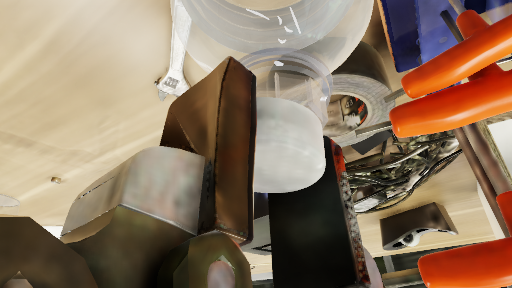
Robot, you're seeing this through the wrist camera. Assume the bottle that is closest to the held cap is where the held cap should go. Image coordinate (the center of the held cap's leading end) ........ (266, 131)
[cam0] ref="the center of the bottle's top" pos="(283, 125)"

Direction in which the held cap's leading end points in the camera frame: [0.08, -0.85, 0.52]
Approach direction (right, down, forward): [-0.01, -0.85, 0.53]
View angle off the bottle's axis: 55°
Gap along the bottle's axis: 1.8 mm
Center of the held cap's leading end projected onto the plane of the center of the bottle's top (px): (266, 125)
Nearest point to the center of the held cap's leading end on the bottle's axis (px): (283, 131)

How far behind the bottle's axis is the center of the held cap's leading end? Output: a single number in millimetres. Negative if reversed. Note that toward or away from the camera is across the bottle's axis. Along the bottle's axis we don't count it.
-0.5

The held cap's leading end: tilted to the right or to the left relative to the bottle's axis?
Right

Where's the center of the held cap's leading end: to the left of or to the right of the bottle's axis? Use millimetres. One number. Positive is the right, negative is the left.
-4.1

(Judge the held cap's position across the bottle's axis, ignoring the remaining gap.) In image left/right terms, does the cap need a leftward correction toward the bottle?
No
